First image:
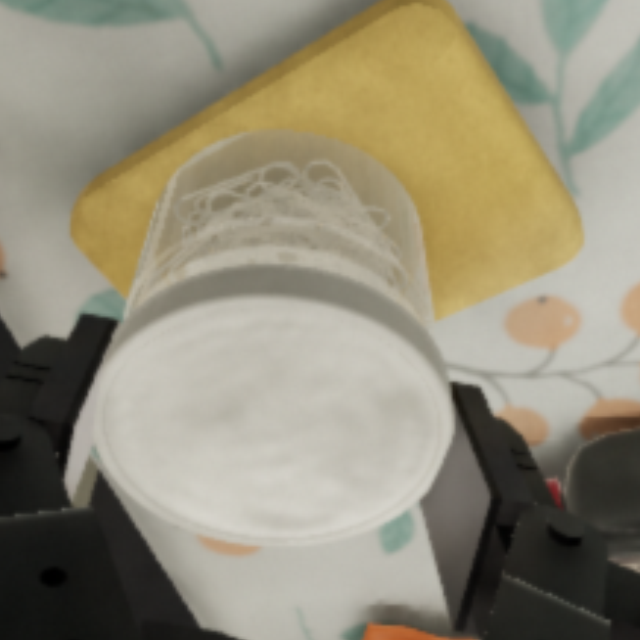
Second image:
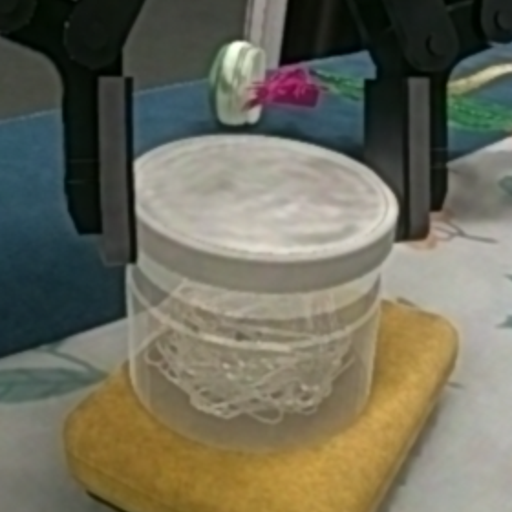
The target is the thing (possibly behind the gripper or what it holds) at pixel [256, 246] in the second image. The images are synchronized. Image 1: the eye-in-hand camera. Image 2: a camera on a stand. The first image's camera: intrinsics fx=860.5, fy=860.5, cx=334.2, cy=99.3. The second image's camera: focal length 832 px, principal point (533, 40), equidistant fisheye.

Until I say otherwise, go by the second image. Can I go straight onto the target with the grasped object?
Yes. It's lined up and straight, so push it straight on.
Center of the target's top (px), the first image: (277, 370)
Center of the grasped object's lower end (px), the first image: (275, 398)
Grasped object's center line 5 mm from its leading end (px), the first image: (273, 422)
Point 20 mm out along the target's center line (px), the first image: (269, 463)
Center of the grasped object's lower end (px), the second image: (258, 219)
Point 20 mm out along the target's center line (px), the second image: (262, 165)
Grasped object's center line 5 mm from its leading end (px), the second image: (260, 199)
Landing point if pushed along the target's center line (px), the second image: (256, 246)
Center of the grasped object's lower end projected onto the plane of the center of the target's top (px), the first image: (277, 369)
